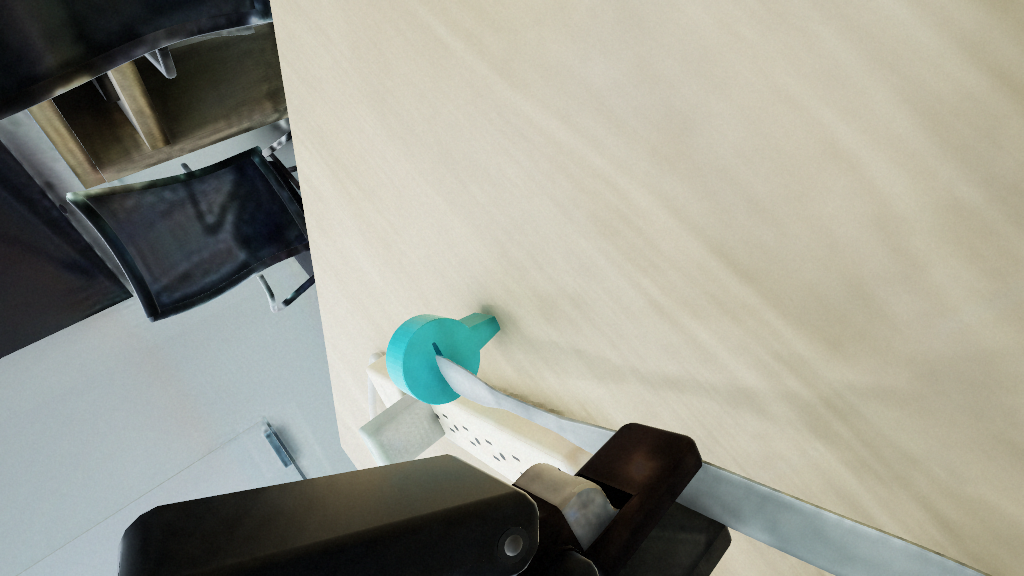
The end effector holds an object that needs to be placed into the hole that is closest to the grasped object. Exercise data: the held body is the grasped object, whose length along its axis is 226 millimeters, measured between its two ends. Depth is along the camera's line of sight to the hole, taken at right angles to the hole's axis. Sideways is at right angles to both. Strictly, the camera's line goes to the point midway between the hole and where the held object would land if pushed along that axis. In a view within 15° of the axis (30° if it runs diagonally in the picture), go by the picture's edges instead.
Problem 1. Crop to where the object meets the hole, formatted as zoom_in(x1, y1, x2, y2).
zoom_in(390, 280, 560, 450)
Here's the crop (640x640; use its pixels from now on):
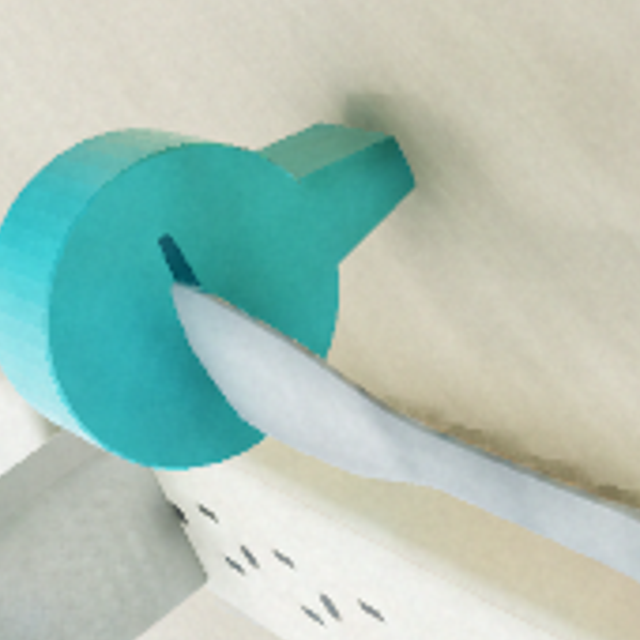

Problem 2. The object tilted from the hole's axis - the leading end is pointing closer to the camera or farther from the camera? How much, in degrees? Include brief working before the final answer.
If it were straight, the object would be seen about 29° from end-on
It's seen about 26° from end-on
Its back end leans 29 - 26 = 3° closer to the camera, so its leading end points farther from the camera
Answer: 3° farther

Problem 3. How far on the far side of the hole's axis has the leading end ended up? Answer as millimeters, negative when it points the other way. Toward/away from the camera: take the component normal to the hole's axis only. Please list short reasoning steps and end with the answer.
Leading end at (195, 342), hole at (200, 307)
Gap along the axis ≈ 3.0 mm
Pushed straight in, it lands at (185, 338)
Its miss has a component of 1.6 px closer to the camera
Scale that way ≈ 6.51 px/mm
Offset = 1.6 / 6.51 = 0.2 mm
Answer: -0.2

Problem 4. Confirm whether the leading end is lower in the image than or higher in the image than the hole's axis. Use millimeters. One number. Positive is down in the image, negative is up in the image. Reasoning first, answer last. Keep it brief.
Leading end at (195, 342), hole at (200, 307)
Gap along the axis ≈ 3.0 mm
Pushed straight in, it lands at (185, 338)
Its miss has a component of 34.8 px down in the image
Scale that way ≈ 7.55 px/mm
Offset = 34.8 / 7.55 = 4.6 mm
Answer: +4.6
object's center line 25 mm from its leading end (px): (277, 377)
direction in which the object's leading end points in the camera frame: [-0.51, -0.03, 0.86]
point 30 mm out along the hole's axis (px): (312, 348)
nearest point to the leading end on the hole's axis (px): (210, 310)
